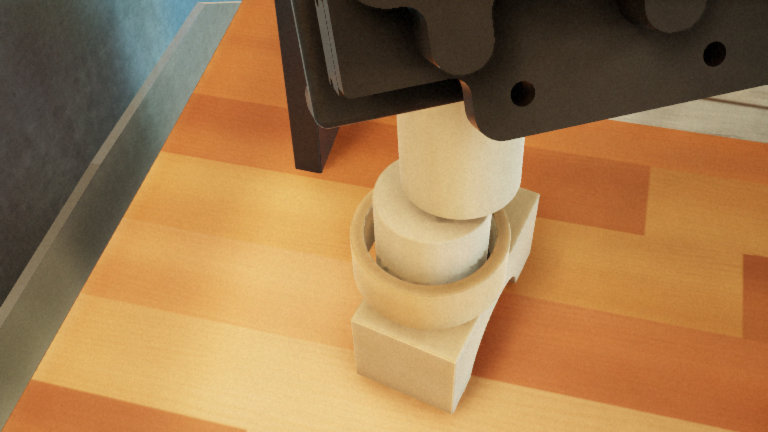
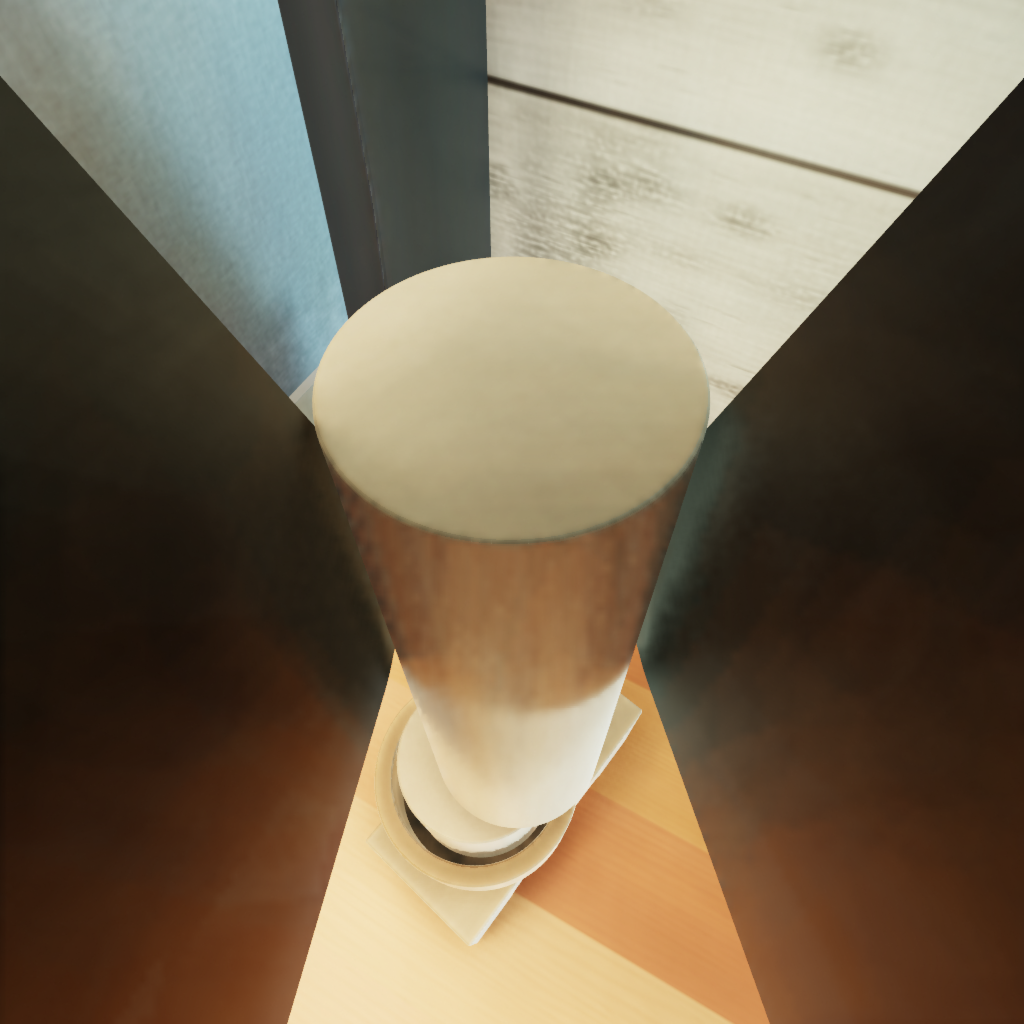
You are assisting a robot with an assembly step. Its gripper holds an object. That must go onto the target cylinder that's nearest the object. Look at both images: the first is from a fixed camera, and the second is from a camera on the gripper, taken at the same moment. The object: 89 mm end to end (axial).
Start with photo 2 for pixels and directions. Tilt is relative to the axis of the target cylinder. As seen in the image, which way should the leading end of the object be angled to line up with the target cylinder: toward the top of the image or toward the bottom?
top
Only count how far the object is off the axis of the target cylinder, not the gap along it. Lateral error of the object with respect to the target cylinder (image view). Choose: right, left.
Right
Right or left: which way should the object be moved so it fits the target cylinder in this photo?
left
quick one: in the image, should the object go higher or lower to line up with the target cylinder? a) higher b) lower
b
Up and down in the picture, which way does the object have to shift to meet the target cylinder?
Down
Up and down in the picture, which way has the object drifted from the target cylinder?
Up
